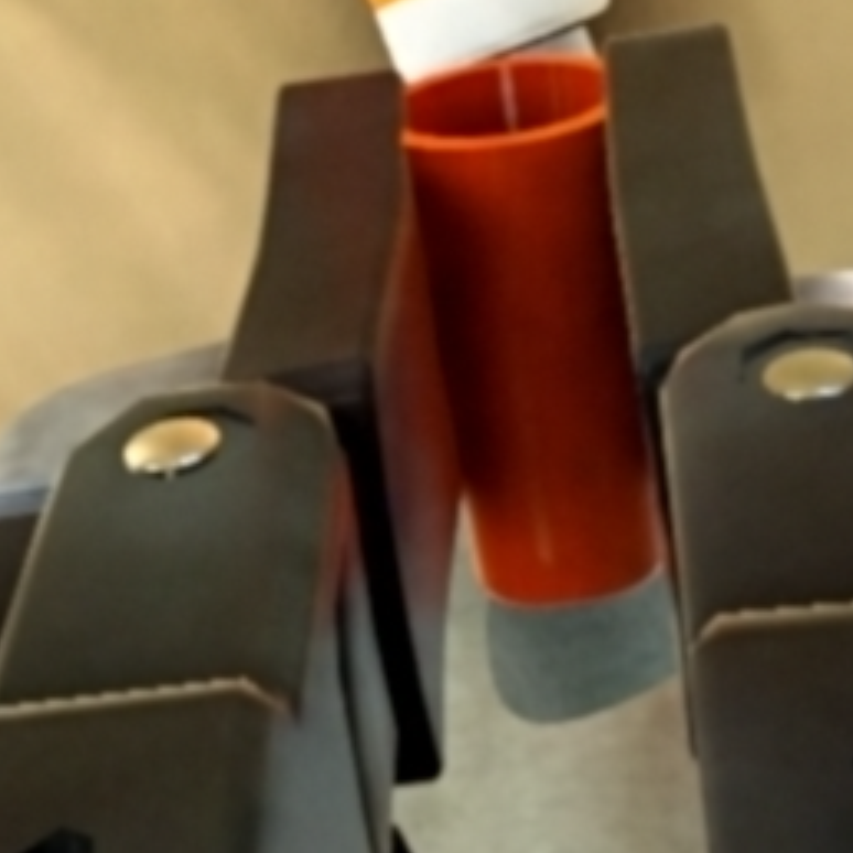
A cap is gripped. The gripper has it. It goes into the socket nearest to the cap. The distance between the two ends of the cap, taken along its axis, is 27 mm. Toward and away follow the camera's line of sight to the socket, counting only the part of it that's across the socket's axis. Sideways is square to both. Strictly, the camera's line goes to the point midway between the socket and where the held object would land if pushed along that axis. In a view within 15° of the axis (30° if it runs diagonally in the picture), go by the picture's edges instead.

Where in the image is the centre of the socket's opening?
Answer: (605, 601)
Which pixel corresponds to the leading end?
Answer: (571, 562)
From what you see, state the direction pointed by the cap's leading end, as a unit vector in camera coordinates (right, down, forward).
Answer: [0.15, 0.97, 0.20]
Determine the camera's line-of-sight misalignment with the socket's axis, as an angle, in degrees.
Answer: 48 degrees
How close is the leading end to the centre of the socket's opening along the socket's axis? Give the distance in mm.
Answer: 5 mm
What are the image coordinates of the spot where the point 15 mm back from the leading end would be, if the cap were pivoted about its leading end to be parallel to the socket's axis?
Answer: (443, 384)
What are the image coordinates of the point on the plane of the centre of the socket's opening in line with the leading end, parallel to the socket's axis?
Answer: (613, 620)
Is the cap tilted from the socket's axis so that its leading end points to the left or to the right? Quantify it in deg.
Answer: Left, 25 degrees
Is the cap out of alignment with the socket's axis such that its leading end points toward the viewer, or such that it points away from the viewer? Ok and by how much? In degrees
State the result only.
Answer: Toward, 11 degrees
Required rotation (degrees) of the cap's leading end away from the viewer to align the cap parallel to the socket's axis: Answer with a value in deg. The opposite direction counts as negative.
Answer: 11
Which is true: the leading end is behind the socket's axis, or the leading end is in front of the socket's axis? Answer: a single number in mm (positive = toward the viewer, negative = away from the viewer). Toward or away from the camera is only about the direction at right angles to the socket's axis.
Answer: 2
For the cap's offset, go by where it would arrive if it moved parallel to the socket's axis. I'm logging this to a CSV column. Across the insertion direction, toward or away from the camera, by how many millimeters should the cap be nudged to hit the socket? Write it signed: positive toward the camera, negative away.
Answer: -2
